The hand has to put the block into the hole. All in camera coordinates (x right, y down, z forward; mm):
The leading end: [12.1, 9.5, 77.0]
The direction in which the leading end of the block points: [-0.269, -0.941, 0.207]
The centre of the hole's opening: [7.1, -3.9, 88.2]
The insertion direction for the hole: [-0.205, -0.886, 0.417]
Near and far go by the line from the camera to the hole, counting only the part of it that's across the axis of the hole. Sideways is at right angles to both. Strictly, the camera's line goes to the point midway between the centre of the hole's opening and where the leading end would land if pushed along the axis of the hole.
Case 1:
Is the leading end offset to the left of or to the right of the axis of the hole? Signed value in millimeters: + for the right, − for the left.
2.3
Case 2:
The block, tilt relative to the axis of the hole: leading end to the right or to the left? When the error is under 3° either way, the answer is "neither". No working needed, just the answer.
neither
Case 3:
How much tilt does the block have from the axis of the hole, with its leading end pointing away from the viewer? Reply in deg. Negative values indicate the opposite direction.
-13
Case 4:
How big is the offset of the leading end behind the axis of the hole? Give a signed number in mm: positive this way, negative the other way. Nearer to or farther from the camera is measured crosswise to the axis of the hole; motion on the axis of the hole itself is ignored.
-4.1
